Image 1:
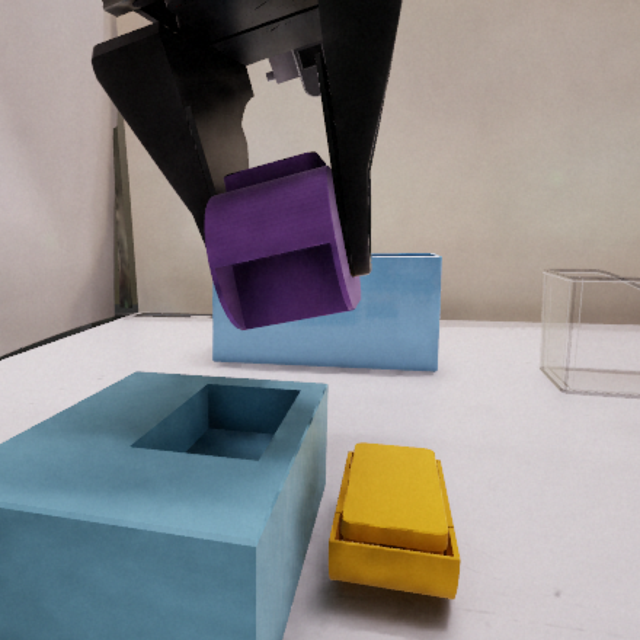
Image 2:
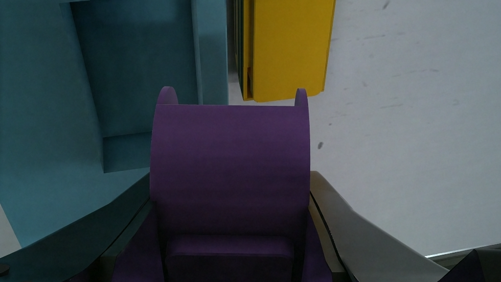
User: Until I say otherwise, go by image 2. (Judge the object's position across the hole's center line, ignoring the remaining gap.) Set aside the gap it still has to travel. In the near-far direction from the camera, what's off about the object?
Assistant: It's too near the camera.
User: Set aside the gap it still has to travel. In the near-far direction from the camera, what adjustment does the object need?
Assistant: Move it farther from the camera.
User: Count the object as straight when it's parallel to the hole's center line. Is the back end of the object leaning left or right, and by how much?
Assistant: Left, 12°
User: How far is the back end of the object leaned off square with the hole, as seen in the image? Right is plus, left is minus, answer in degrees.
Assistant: -12°
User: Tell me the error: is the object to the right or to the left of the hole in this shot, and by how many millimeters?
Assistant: To the right, 23.6 millimeters
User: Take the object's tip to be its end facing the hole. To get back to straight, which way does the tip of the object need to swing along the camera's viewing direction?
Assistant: Toward the camera
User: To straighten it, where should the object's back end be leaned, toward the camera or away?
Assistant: It should be leaned away from the camera.
